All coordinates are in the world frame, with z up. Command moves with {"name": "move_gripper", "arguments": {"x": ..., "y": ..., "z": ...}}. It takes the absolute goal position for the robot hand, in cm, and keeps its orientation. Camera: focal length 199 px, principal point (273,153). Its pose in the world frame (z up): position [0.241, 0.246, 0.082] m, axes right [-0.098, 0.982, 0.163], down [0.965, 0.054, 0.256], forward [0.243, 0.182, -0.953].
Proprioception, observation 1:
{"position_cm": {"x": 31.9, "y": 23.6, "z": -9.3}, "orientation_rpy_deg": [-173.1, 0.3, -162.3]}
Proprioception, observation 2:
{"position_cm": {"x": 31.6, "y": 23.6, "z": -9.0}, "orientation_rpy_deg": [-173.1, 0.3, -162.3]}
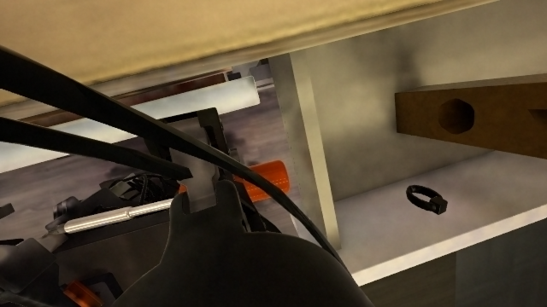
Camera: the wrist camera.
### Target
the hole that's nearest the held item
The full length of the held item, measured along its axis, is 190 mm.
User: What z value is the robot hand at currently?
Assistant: -9.0 cm

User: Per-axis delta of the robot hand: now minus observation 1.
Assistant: {"x": -0.3, "y": 0.0, "z": 0.3}
